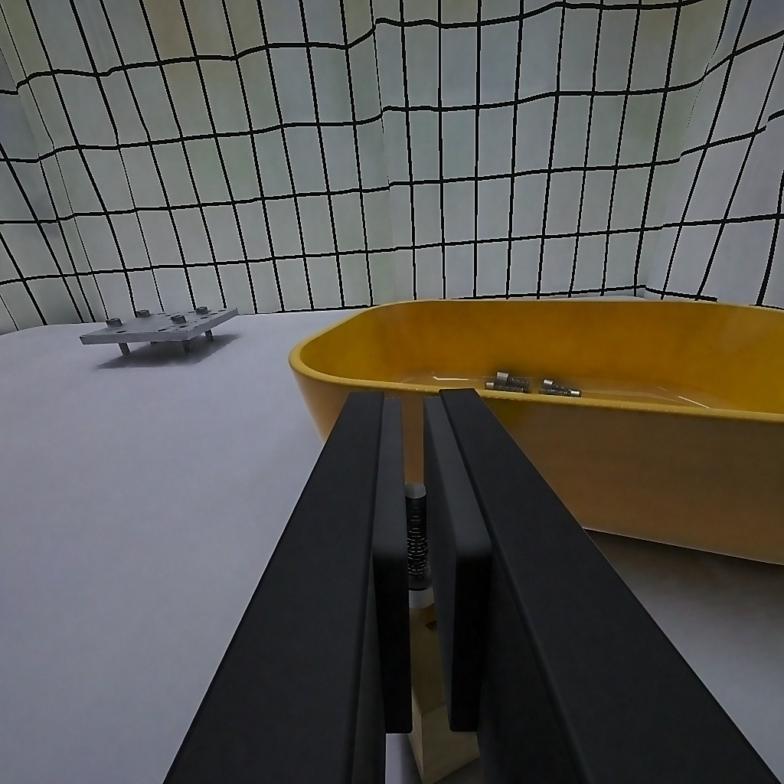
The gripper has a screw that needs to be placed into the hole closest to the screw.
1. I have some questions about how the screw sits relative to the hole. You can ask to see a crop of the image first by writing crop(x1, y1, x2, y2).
crop(280, 410, 560, 690)
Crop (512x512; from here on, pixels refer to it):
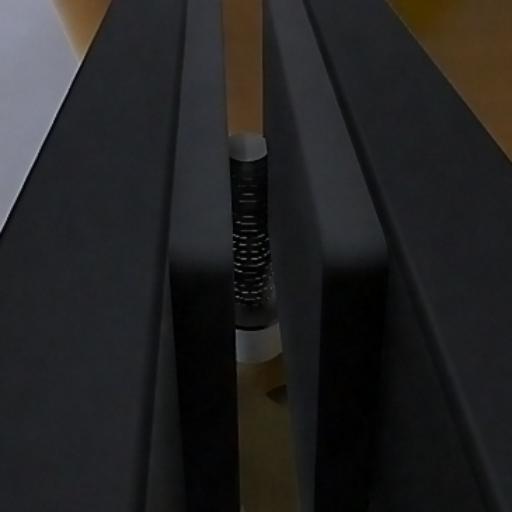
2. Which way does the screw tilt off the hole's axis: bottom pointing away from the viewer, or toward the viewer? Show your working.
If it were straight, the screw would be seen about 34° from end-on
It's seen about 38° from end-on
Its tail end leans 38 - 34 = 4° away from the viewer, so its bottom points toward the viewer
=> Toward
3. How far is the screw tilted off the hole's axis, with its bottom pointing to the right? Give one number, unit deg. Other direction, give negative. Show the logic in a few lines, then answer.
Bottom at (249, 326)
20 mm back along its center line: (247, 192)
If it were straight, that would be at (244, 202)
The difference has a component of 2.2 px to the right
At about 9.47 px/mm, that's 2.2 / 9.47 = 0.2 mm
Its tail end leans asin(0.2 / 20) = 1° that way, so its bottom points to the left
=> -1
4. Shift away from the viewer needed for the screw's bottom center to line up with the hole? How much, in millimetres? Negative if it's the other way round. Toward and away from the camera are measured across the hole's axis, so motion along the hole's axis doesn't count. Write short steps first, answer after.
Bottom at (249, 326), hole at (295, 358)
Gap along the axis ≈ 9.4 mm
Pushed straight in, it lands at (251, 375)
Its miss has a component of 19.1 px toward the viewer
Scale that way ≈ 8.04 px/mm
Offset = 19.1 / 8.04 = 2.4 mm
=> 2.4
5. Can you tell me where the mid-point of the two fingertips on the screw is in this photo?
(243, 88)
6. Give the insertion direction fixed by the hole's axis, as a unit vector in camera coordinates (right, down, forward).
[0.06, 0.90, 0.43]
